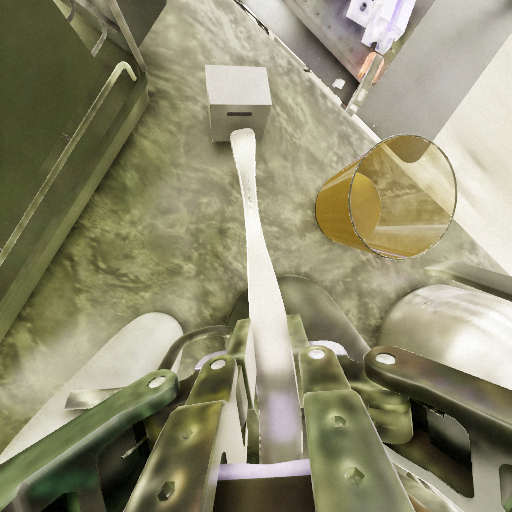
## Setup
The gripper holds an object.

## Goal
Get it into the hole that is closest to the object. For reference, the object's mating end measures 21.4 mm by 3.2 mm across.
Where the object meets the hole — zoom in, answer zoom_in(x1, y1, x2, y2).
zoom_in(190, 90, 320, 220)
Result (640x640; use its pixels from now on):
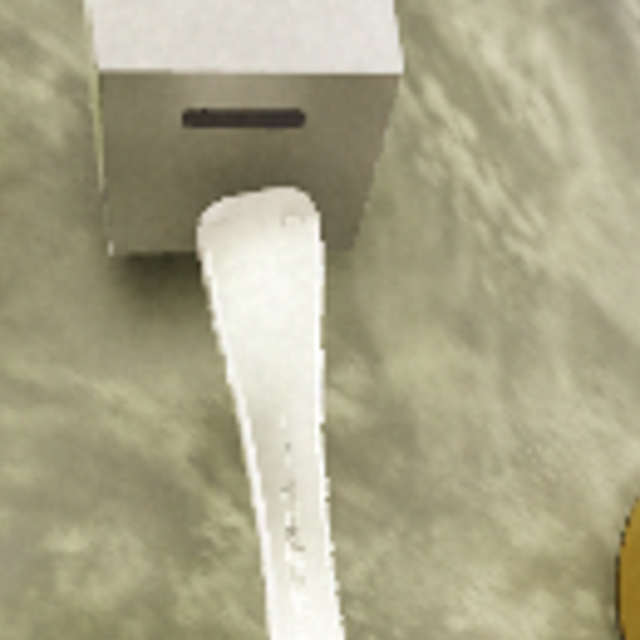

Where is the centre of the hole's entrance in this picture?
x=244, y=118

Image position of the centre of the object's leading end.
x=253, y=196

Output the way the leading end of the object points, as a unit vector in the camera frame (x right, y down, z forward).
[-0.11, -0.87, 0.48]

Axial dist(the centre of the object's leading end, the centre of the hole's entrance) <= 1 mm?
No

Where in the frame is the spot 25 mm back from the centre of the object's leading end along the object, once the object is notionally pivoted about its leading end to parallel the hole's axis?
x=271, y=323

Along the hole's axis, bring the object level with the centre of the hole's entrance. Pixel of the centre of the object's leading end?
x=244, y=130

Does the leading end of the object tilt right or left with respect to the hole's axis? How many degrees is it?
0.4 deg right

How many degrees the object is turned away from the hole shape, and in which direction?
13.8° counterclockwise

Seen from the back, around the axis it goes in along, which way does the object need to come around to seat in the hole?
Clockwise

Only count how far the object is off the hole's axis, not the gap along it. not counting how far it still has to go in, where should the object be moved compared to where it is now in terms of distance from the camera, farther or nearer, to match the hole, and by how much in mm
nearer, 3 mm

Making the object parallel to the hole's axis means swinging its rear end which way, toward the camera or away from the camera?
Away
